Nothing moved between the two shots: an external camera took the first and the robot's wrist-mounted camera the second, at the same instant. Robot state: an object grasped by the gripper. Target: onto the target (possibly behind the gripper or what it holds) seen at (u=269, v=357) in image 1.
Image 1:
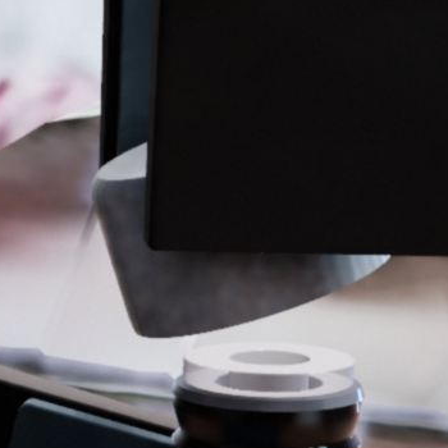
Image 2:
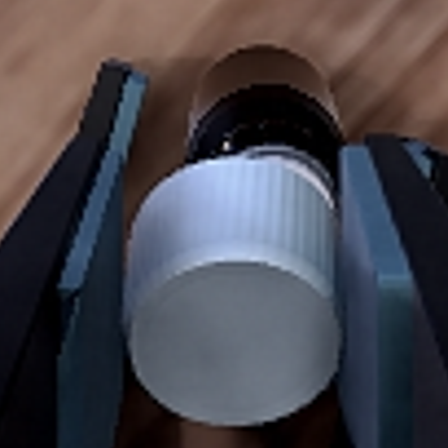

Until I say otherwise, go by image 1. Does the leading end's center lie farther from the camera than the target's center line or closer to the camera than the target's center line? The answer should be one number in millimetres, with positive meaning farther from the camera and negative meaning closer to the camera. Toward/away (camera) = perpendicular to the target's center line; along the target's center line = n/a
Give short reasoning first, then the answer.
Image 1: leading end at (263, 288), target at (269, 357)
Image 2: leading end at (235, 245), target at (272, 225)
Let g be the gap along the axis, d the offset away from image 1's camera, and s the offset to the right in image 1
s ≈ -0.8 mm
In image 1 it looks 6.8 mm out along the axis: 0.98 g + 0.18 d = 6.8
In image 2 it looks -5.0 mm across the axis (right is positive): -0.97 d + 0.25 s = -5.0
Solving: g = 6.0 mm, d = 4.9 mm
Answer: 4.9

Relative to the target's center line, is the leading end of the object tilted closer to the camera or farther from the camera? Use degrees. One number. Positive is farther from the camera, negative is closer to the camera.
2

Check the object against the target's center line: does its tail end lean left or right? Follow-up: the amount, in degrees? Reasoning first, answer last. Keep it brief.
Leading end at (263, 288)
10 mm back along its center line: (233, 194)
If it were straight, that would be at (265, 189)
The difference has a component of 32.7 px left
At about 10.08 px/mm, that's 32.7 / 10.08 = 3.2 mm
Its tail end leans asin(3.2 / 10) = 19° that way, so its leading end points right
Answer: Left, 19°

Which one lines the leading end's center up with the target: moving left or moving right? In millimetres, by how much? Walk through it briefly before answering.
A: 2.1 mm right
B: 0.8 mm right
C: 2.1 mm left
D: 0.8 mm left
Leading end at (263, 288), target at (269, 357)
Gap along the axis ≈ 6.0 mm
Pushed straight on, it lands at (261, 348)
Its miss has a component of 7.9 px left
Scale that way ≈ 10.06 px/mm
Offset = 7.9 / 10.06 = 0.8 mm
Answer: B
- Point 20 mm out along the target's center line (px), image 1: (274, 156)
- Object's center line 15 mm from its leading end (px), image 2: (235, 338)
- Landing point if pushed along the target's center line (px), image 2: (235, 226)
